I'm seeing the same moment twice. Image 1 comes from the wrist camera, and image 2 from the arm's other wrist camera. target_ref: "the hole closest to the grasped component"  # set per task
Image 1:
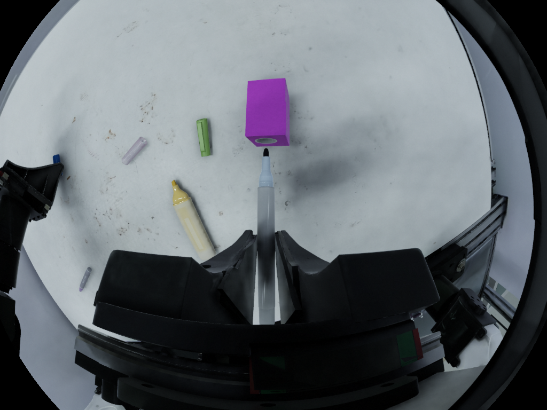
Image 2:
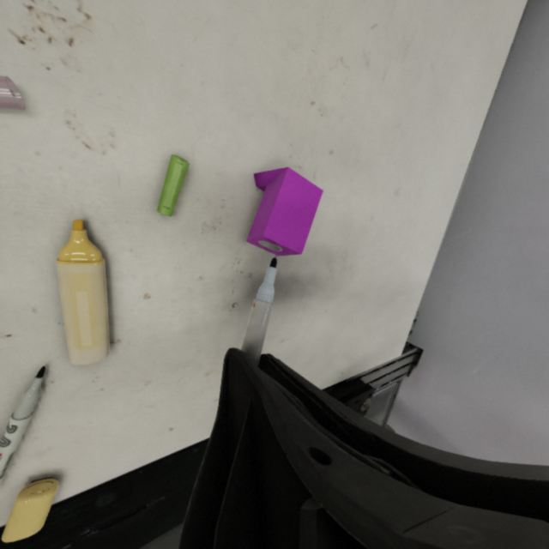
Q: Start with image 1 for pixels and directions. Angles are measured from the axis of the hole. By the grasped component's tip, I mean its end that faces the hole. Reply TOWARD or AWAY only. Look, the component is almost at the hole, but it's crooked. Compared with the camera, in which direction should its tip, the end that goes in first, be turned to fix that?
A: TOWARD

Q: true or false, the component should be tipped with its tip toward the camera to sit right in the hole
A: true

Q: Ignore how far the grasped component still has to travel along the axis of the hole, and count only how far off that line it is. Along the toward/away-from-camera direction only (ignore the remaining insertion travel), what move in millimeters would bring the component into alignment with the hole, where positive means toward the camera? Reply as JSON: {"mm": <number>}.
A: {"mm": -11}
